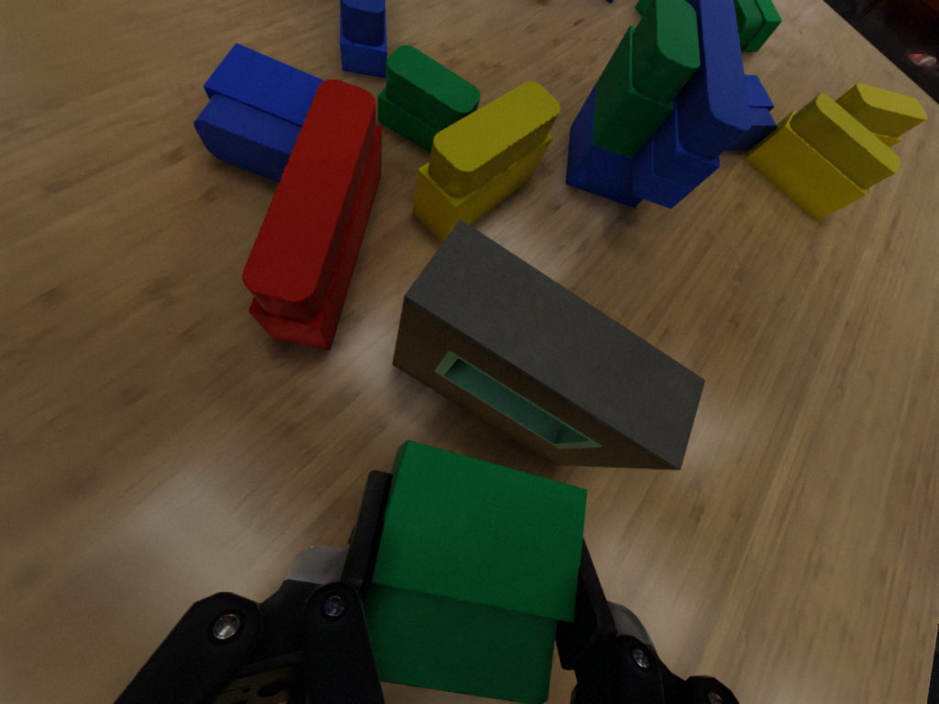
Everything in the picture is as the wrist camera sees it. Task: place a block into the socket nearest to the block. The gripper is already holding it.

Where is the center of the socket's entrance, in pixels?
[511, 405]
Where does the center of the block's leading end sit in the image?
[487, 466]
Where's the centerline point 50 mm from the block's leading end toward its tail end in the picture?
[453, 633]
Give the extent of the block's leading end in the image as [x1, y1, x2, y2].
[398, 439, 588, 489]
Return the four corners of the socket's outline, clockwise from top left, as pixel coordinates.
[458, 358], [590, 440], [553, 443], [443, 375]
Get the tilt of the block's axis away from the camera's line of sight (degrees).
85°
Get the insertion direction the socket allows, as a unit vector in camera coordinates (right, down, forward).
[0.47, -0.80, 0.37]
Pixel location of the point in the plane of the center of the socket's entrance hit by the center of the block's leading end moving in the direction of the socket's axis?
[523, 394]
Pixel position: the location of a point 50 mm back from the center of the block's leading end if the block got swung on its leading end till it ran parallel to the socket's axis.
[413, 615]
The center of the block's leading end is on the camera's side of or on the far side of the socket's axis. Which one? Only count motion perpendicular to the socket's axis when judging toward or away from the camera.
Camera's side
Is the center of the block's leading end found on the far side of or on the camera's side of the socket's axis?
Camera's side
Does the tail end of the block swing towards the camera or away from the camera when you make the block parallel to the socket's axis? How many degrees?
Towards, 1°
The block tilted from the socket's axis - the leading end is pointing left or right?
Left
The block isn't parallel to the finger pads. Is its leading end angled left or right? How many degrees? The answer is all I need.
0°
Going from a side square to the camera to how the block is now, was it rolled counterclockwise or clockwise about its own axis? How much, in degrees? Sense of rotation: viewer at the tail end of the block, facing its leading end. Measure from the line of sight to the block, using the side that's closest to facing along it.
Clockwise, 18°
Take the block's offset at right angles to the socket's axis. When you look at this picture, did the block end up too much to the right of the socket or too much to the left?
right
